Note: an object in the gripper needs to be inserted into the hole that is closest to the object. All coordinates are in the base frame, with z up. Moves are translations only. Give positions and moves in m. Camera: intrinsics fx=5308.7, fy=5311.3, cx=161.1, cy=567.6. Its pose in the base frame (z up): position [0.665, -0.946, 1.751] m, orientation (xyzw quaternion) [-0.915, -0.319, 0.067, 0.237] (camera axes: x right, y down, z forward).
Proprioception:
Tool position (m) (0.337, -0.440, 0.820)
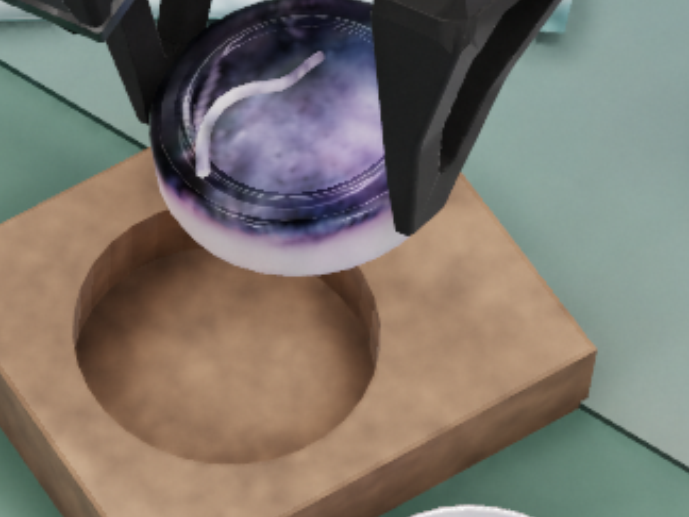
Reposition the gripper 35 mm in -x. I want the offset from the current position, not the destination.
(-0.035, 0.000, 0.000)
